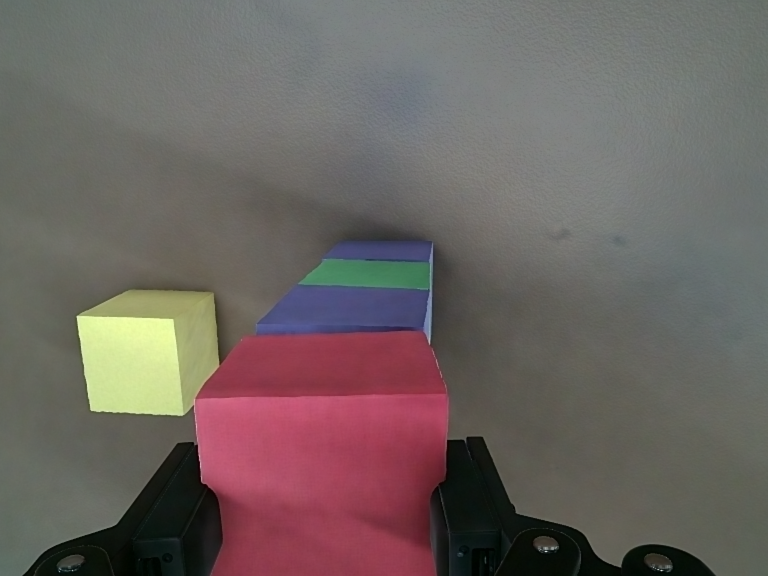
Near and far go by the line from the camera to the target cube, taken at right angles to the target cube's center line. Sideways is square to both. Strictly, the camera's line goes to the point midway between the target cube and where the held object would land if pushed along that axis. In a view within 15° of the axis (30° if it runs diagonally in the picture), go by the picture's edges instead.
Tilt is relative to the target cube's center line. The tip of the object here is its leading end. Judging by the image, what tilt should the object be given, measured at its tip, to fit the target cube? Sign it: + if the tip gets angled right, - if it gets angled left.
6°
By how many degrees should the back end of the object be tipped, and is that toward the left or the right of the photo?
6°, toward the left.
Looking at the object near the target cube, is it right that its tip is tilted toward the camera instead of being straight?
No
